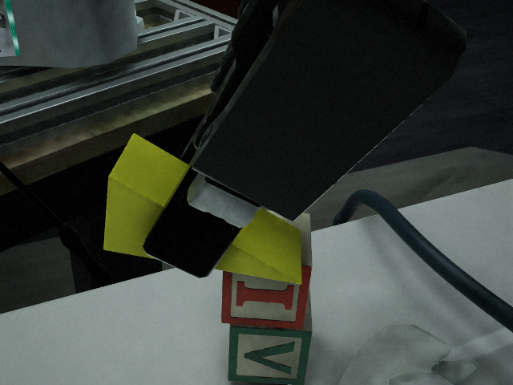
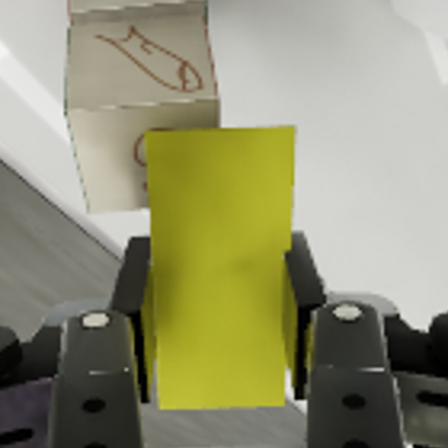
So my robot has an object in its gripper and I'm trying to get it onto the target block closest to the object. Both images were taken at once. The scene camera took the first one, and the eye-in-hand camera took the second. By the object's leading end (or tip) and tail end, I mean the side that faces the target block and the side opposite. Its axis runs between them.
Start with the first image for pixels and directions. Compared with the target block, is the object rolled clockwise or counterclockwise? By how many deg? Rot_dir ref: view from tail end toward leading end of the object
1° clockwise
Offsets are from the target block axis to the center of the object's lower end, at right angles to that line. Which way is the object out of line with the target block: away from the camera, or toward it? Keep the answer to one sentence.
It is out of line toward the camera.
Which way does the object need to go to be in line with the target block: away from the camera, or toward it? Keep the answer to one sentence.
It needs to go away from the camera.
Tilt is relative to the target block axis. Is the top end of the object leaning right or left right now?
Right
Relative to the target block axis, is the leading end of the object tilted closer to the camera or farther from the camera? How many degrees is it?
4° closer
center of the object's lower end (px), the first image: [209, 240]
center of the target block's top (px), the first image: [269, 234]
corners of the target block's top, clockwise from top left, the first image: [230, 206], [310, 212], [313, 267], [222, 260]
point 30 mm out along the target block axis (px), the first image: [275, 161]
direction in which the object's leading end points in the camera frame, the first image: [-0.17, 0.85, 0.50]
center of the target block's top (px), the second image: [148, 161]
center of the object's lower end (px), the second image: [219, 240]
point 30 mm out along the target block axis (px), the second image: [156, 273]
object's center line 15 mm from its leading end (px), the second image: [222, 288]
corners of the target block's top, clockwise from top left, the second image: [61, 111], [221, 97], [222, 203], [87, 216]
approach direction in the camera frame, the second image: [-0.09, -0.80, 0.59]
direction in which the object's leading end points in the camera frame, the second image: [-0.01, -0.74, 0.68]
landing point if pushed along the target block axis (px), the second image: [216, 217]
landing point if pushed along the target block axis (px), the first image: [208, 256]
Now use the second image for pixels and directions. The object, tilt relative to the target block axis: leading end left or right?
right
